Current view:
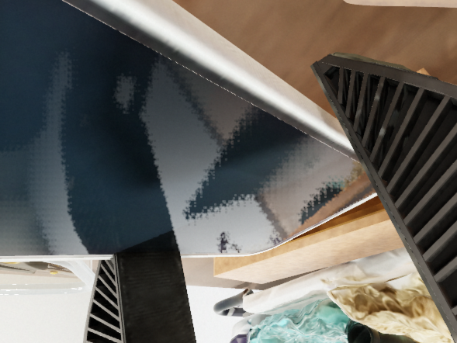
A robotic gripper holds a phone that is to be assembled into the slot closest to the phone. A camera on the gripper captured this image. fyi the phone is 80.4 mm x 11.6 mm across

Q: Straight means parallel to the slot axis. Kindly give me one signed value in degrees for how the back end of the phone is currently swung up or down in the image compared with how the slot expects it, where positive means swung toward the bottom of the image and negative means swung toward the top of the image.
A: +5°
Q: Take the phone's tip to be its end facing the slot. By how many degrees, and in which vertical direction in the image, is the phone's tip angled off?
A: 5° up
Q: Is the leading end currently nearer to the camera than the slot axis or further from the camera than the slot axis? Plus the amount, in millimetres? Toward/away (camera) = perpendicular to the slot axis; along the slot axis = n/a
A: 3 mm nearer
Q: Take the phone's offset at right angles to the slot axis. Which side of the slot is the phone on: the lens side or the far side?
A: the lens side
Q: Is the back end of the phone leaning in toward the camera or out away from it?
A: toward
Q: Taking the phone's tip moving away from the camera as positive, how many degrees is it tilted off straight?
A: 14°
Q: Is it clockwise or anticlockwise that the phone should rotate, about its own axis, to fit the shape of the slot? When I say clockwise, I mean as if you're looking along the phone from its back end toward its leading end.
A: Clockwise
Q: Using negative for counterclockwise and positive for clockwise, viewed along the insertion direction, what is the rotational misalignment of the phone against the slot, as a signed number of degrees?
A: -9°
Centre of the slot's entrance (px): [322, 214]
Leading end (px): [320, 212]
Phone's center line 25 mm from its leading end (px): [293, 207]
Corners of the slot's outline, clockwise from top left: [260, 225], [400, 167], [410, 199], [262, 250]
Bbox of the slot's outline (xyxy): [260, 167, 410, 250]
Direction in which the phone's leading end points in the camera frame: [0.60, 0.19, 0.78]
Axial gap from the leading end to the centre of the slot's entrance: 6 mm
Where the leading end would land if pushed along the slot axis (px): [328, 215]
